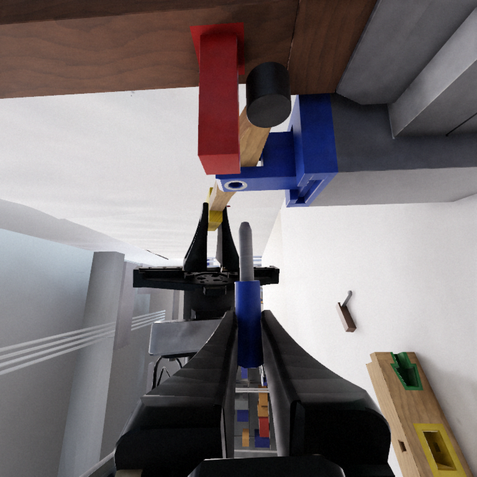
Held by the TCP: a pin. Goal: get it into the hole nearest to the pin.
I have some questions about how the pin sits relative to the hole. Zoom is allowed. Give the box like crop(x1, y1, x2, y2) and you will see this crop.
crop(170, 140, 320, 290)
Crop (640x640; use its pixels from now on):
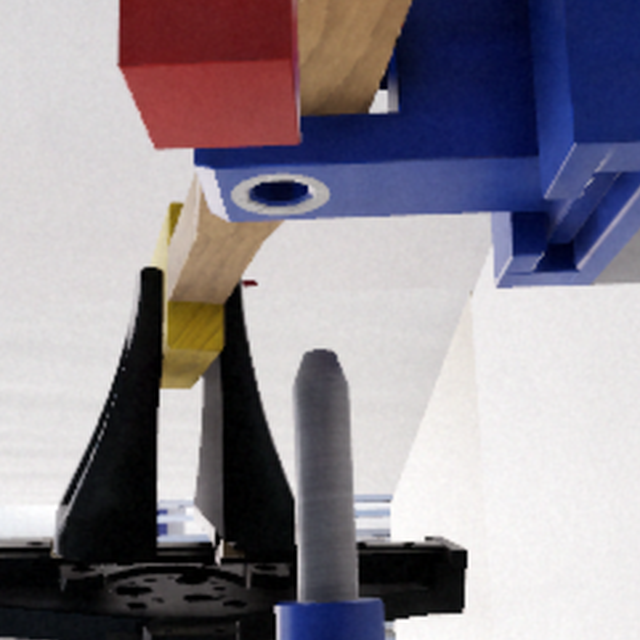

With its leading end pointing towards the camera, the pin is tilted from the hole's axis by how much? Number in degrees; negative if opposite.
0

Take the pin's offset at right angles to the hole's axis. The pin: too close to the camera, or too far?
Too close

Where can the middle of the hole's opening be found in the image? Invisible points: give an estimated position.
(280,195)

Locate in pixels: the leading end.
(319,352)

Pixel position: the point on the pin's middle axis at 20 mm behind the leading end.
(324,494)

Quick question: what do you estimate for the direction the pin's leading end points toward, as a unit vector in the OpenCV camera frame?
[-0.03, -0.98, 0.17]

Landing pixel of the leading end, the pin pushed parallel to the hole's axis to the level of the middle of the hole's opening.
(312,175)
